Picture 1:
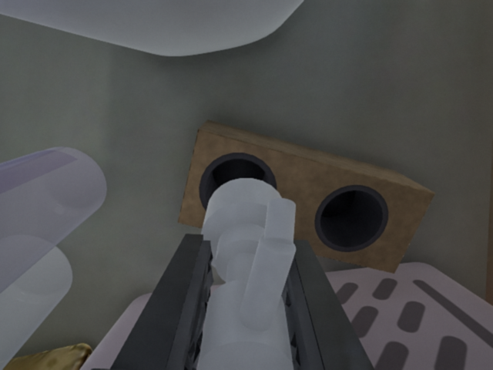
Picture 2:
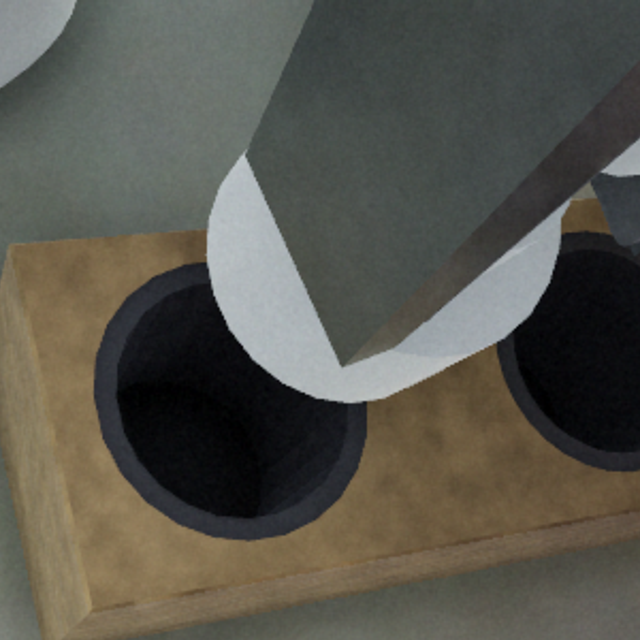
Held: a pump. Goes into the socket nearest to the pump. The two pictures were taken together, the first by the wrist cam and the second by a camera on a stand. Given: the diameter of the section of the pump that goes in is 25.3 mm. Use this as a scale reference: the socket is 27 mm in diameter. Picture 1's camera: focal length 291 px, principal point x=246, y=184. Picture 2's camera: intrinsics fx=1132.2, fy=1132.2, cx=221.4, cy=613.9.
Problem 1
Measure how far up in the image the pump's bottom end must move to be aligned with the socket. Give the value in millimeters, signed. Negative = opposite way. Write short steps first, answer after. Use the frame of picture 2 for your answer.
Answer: Leading end at x=338, y=265, socket at x=235, y=398
Gap along the axis ≈ 26.1 mm
Pushed straight in, it lands at x=248, y=372
Its miss has a component of 27.4 px up in the image
Scale that way ≈ 8.6 px/mm
Offset = 27.4 / 8.6 = 3.2 mm
=> -3.2
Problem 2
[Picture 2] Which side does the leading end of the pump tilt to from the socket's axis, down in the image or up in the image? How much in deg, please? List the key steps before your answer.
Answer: Leading end at x=338, y=265
10 mm back along its center line: x=388, y=219
If it were straight, that would be at x=385, y=209
The difference has a component of 8.5 px down in the image
At about 11.45 px/mm, that's 8.5 / 11.45 = 0.7 mm
Its rear end leans asin(0.7 / 10) = 4° that way, so its leading end points up in the image
=> up, 4 deg
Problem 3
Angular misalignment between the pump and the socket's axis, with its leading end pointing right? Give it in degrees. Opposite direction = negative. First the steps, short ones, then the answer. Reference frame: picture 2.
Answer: Leading end at x=338, y=265
10 mm back along its center line: x=388, y=219
If it were straight, that would be at x=385, y=209
The difference has a component of 3.8 px right
At about 11.5 px/mm, that's 3.8 / 11.5 = 0.3 mm
Its rear end leans asin(0.3 / 10) = 2° that way, so its leading end points left
=> -2
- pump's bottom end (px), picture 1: x=246, y=213
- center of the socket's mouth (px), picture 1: x=238, y=191
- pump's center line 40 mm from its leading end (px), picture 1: x=248, y=314
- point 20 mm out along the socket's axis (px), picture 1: x=237, y=211
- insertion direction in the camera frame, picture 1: [-0.02, -0.32, 0.95]
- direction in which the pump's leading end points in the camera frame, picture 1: [-0.01, -0.40, 0.92]
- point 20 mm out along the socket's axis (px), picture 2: x=298, y=325
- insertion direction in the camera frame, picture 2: [-0.28, 0.16, 0.95]
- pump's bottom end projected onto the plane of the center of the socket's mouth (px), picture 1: x=245, y=186
